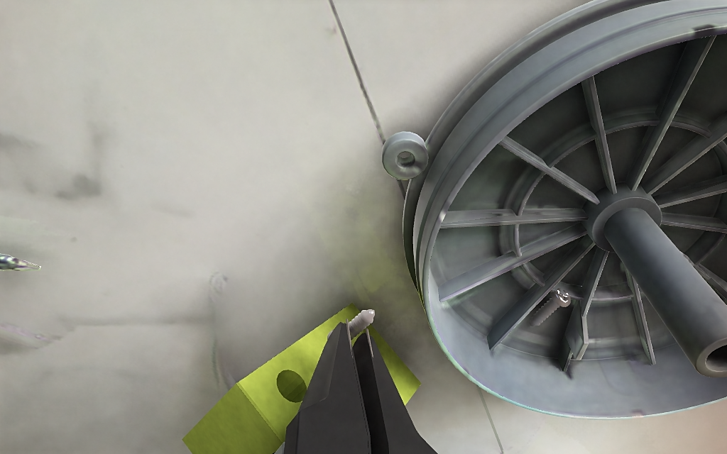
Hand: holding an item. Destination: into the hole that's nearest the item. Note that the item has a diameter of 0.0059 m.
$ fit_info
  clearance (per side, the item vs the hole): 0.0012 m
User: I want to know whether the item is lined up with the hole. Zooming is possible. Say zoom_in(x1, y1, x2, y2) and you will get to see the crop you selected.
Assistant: zoom_in(240, 284, 410, 454)
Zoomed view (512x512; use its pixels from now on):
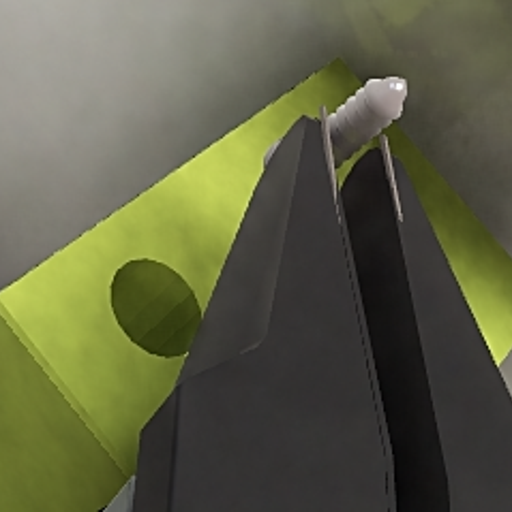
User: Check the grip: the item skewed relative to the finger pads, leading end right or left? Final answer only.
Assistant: left
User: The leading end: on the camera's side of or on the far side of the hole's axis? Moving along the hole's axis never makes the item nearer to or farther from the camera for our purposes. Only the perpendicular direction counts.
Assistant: far side
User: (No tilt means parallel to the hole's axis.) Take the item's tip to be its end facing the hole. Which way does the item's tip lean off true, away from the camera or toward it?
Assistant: Away
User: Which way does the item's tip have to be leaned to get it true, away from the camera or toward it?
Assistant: Toward
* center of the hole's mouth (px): (156, 307)
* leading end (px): (288, 182)
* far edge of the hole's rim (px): (185, 280)
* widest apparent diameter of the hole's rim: 109 px
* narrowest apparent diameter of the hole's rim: 80 px
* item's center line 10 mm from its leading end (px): (363, 116)
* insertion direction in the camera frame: [-0.61, 0.65, 0.46]
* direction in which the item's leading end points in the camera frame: [-0.59, 0.61, 0.53]
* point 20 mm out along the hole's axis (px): (305, 169)
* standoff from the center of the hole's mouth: 13.6 mm
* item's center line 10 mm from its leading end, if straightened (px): (365, 110)
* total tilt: 4 degrees
